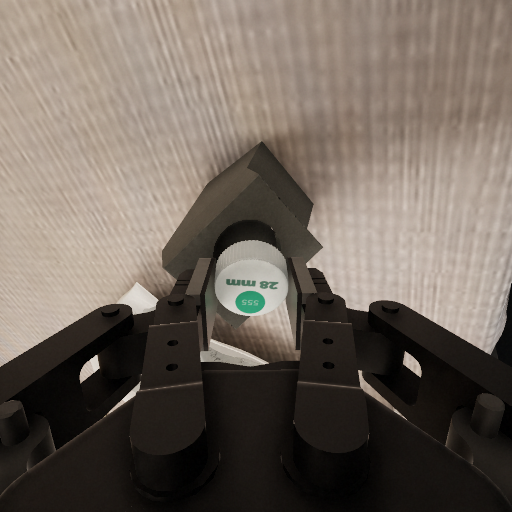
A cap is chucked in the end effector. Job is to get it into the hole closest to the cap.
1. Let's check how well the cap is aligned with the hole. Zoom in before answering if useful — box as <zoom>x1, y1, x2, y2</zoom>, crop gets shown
<zoom>180, 190, 320, 330</zoom>
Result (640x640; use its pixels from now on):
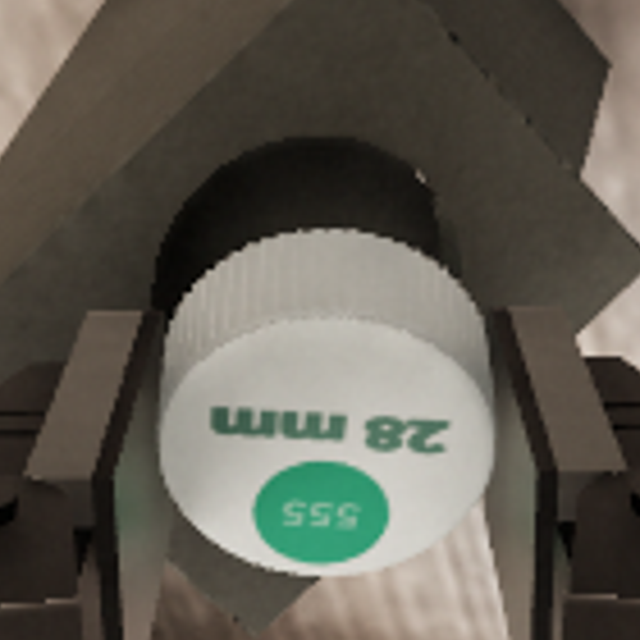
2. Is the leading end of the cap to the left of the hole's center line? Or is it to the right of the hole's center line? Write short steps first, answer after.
Leading end at (326, 366), hole at (310, 290)
Gap along the axis ≈ 15.2 mm
Pushed straight in, it lands at (293, 312)
Its miss has a component of 16.9 px to the left
Scale that way ≈ 9.56 px/mm
Offset = 16.9 / 9.56 = 1.8 mm
=> left
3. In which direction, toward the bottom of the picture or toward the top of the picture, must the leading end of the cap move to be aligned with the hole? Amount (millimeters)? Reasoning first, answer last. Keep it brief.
Leading end at (326, 366), hole at (310, 290)
Gap along the axis ≈ 15.2 mm
Pushed straight in, it lands at (293, 312)
Its miss has a component of 21.2 px toward the bottom of the picture
Scale that way ≈ 9.18 px/mm
Offset = 21.2 / 9.18 = 2.3 mm
=> up, 2.3 mm
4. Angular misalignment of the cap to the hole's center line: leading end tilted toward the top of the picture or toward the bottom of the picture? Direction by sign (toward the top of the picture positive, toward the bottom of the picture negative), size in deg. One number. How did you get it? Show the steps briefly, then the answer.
Leading end at (326, 366)
10 mm back along its center line: (327, 431)
If it were straight, that would be at (351, 406)
The difference has a component of 25.2 px toward the bottom of the picture
At about 10.27 px/mm, that's 25.2 / 10.27 = 2.5 mm
Its tail end leans asin(2.5 / 10) = 14° that way, so its leading end points toward the top of the picture
=> 14
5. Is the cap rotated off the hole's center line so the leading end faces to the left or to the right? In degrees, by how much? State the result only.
right, 12°
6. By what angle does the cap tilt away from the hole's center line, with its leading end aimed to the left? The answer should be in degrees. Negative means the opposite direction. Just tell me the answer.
-12
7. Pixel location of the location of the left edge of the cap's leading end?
(162, 360)
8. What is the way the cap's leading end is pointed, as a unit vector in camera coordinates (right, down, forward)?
[-0.02, -0.56, 0.83]
